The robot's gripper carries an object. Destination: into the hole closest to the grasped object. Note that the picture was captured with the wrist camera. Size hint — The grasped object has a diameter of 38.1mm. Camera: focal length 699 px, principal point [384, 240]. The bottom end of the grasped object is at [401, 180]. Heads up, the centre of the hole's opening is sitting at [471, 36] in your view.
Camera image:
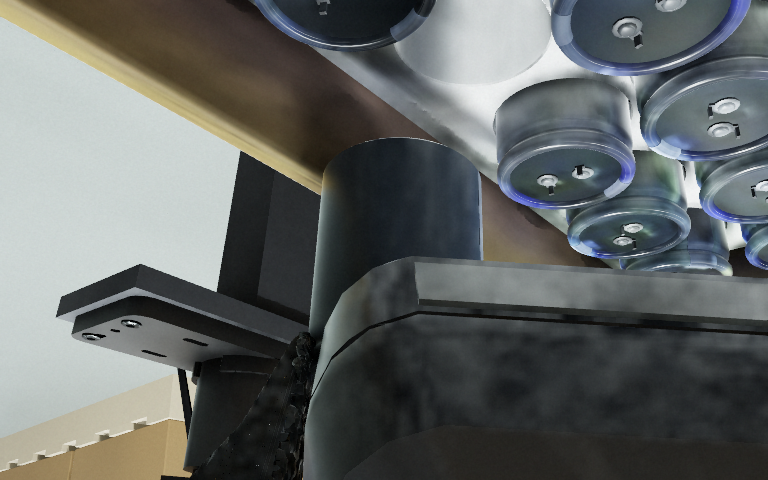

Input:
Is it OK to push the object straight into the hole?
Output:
Not yet. Move the object 16 mm to the right and 10 mm toward the viewer. Then slide it straight in.
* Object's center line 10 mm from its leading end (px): [400, 216]
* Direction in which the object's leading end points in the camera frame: [0.04, -0.89, 0.46]
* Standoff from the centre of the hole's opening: 37 mm
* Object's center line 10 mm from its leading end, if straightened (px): [399, 216]
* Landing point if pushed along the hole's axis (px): [407, 61]
